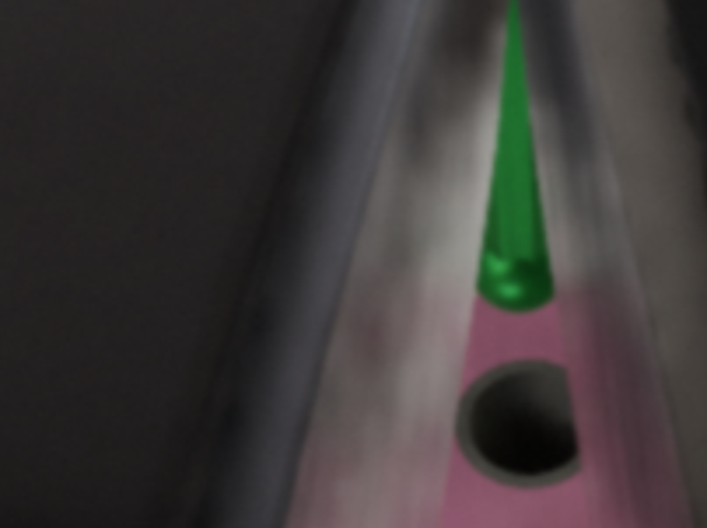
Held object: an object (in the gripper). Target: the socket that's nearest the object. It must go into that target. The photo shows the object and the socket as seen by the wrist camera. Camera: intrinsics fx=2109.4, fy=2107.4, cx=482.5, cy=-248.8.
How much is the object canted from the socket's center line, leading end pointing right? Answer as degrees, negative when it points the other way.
-0.4
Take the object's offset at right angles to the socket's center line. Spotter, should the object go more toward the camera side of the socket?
Yes
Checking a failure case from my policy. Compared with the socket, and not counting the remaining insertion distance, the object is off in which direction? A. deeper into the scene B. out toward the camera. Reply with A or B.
A
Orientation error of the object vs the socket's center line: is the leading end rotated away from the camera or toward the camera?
toward
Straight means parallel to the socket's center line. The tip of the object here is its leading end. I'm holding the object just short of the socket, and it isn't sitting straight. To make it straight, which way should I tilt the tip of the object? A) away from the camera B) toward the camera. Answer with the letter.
A
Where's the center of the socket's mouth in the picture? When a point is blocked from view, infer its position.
(529, 422)
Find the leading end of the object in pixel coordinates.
(519, 299)
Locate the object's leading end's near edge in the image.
(521, 332)
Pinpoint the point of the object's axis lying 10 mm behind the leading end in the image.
(514, 146)
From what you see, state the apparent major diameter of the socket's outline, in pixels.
121
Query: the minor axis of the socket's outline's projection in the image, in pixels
103
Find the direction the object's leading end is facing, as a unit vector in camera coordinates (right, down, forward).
[0.03, 0.89, 0.46]
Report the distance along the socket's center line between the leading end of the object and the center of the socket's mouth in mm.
6.7 mm
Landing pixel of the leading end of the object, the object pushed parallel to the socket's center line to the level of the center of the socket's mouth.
(523, 378)
